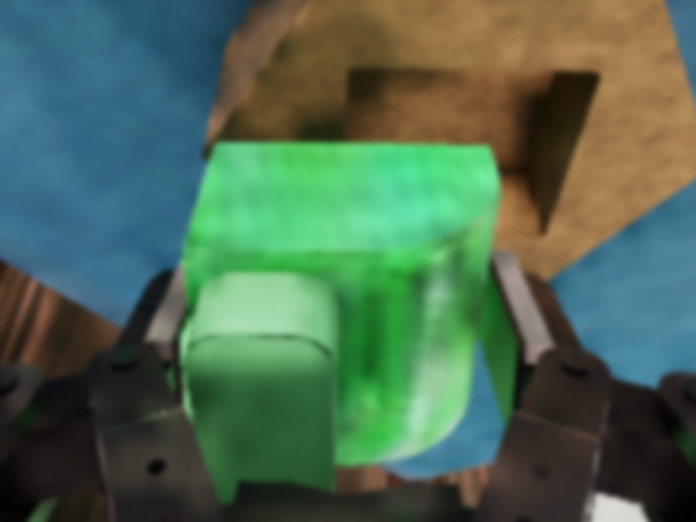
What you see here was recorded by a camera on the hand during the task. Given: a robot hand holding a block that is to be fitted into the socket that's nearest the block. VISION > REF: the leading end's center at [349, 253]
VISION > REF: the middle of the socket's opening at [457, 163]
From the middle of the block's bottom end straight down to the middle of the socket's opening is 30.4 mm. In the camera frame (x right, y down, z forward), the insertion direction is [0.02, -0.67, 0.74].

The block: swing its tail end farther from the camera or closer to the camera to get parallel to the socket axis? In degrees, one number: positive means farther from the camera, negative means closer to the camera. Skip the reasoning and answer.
+12
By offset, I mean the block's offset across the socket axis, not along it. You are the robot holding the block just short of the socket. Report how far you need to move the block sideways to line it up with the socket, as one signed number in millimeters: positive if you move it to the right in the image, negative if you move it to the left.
+29.7 mm
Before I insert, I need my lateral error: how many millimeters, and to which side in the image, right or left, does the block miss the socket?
29.7 mm, left
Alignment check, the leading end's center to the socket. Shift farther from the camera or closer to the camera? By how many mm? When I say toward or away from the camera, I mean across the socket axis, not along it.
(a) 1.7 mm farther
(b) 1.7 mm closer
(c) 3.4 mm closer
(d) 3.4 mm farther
d
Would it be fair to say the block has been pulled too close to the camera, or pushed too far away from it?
pulled
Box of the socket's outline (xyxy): [342, 66, 603, 239]
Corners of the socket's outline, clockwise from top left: [346, 66], [603, 71], [543, 239], [342, 234]
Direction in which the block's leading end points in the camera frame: [0.02, -0.50, 0.87]
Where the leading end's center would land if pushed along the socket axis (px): [349, 161]
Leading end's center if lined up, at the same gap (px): [471, 255]
